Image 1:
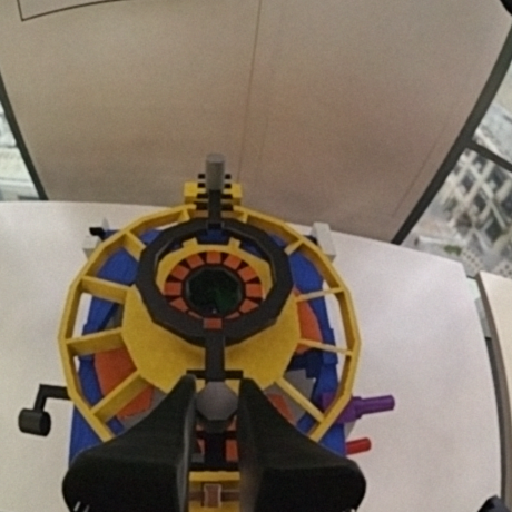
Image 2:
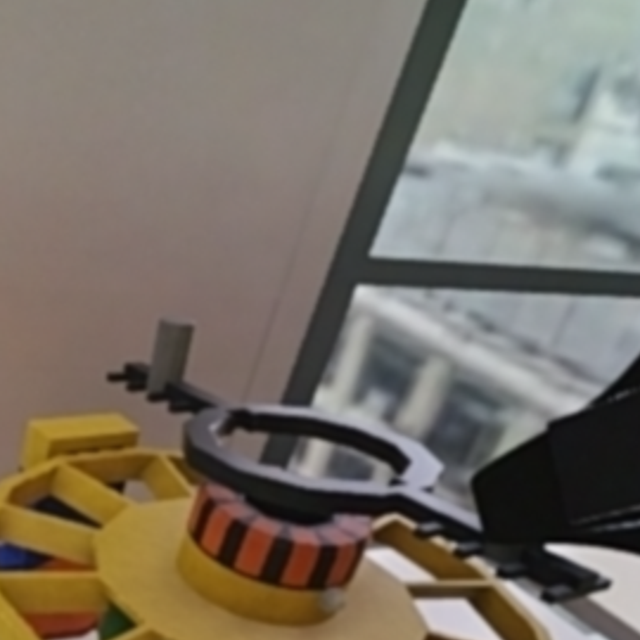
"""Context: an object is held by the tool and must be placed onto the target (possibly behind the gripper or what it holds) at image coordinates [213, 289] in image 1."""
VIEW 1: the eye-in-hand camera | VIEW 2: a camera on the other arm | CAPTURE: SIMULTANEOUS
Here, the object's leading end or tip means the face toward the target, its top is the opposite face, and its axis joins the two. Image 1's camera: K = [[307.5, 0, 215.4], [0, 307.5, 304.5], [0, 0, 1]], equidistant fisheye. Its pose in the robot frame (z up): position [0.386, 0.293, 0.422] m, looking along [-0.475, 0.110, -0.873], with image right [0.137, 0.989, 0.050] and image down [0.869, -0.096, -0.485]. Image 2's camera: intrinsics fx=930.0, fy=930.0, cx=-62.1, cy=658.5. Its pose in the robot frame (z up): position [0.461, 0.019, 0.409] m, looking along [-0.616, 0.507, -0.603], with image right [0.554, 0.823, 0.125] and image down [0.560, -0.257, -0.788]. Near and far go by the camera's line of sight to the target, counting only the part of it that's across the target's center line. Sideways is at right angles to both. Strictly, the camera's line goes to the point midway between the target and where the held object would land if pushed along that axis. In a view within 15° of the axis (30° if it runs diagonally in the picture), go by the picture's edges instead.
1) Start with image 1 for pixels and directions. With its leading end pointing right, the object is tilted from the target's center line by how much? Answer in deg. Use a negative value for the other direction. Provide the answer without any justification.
1

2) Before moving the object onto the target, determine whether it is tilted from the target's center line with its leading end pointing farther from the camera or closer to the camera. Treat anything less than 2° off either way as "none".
Closer

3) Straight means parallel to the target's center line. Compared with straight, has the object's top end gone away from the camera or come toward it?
Away
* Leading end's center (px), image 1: (214, 276)
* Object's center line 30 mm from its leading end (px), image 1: (216, 237)
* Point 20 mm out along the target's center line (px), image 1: (215, 270)
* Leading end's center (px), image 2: (302, 465)
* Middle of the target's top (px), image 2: (287, 501)
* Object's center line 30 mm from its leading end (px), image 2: (327, 381)
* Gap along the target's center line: 15 mm
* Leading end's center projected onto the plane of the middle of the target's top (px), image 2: (288, 502)
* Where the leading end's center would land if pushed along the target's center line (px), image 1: (213, 290)

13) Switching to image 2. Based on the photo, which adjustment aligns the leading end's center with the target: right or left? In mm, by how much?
0 mm
